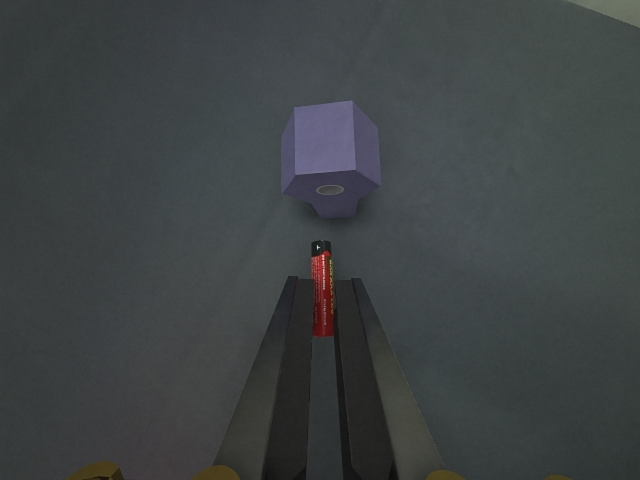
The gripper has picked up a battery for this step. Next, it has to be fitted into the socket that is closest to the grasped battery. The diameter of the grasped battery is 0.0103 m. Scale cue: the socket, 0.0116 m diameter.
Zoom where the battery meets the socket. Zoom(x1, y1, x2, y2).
zoom(220, 130, 420, 330)
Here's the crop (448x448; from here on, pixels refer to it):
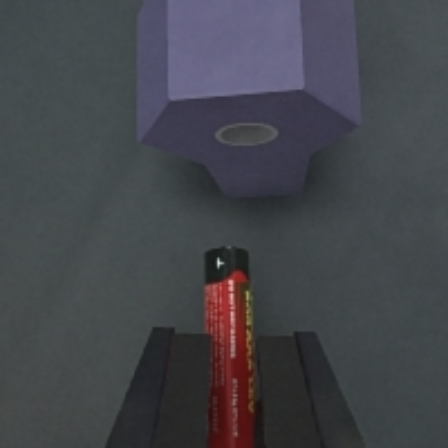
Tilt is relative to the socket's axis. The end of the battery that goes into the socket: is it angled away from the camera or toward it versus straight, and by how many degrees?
Away from the camera, 5°
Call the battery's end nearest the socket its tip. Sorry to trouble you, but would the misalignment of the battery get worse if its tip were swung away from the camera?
Yes
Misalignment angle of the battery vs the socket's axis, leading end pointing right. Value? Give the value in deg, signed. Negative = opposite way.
0
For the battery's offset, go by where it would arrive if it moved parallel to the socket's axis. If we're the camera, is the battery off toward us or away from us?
away from us
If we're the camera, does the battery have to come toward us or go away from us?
toward us
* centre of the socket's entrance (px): (246, 134)
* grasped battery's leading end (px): (226, 247)
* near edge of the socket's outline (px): (246, 124)
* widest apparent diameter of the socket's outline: 53 px
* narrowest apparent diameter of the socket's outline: 19 px
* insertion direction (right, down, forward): [-0.03, -0.99, 0.15]
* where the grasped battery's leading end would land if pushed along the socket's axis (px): (223, 145)
